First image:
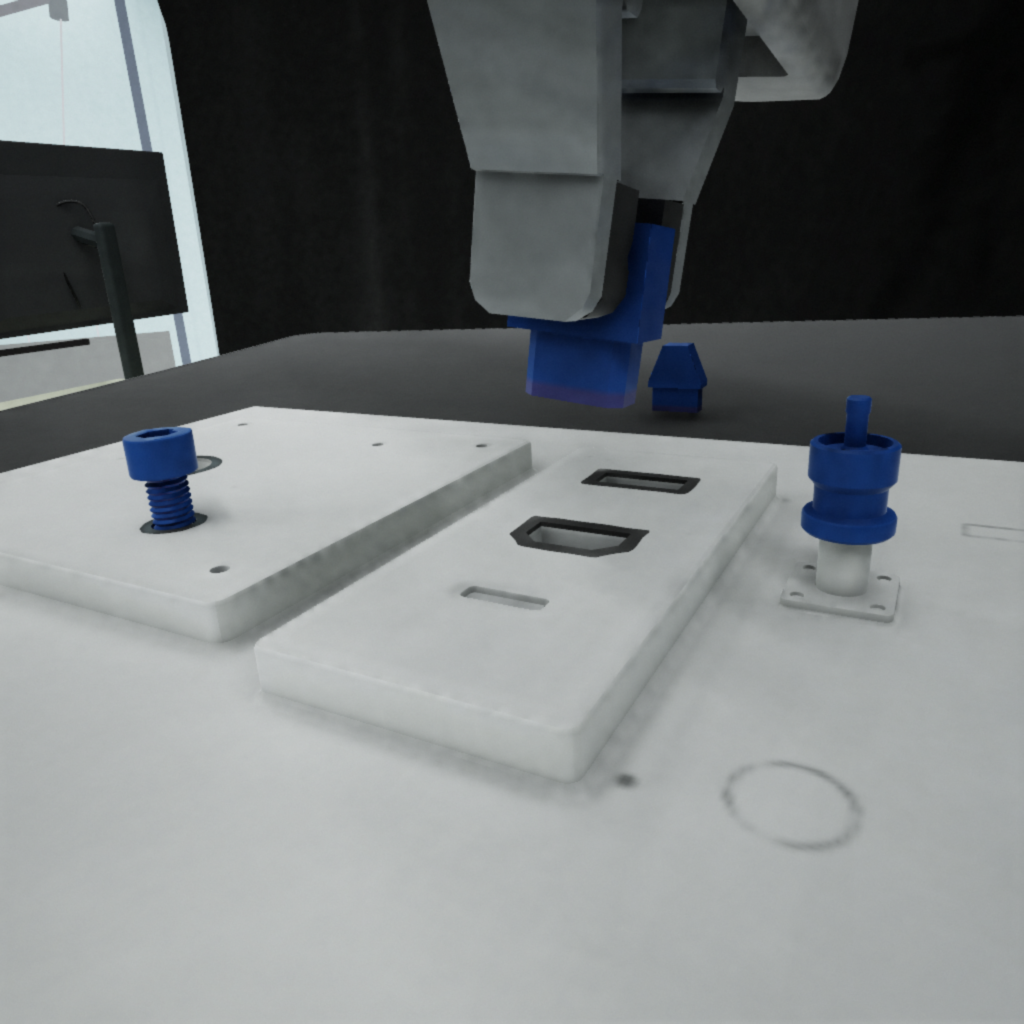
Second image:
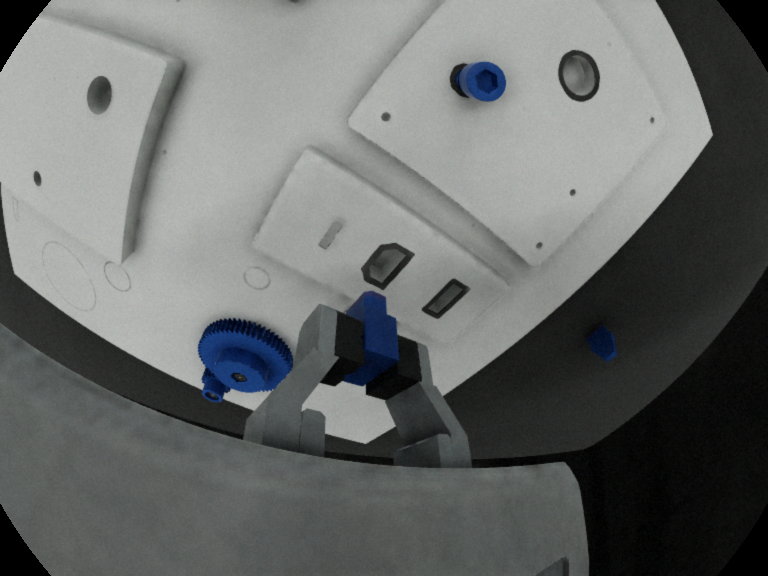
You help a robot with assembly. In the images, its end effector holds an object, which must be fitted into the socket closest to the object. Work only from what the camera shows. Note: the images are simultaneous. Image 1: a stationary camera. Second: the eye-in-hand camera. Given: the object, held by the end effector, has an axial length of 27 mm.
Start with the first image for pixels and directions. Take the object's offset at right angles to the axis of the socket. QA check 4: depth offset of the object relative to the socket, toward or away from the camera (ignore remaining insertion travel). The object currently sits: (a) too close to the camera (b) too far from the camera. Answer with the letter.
a
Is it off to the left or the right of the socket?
right
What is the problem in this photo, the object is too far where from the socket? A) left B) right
B
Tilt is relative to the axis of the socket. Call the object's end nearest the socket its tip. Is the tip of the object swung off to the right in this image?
No.
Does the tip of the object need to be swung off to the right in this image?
Yes.
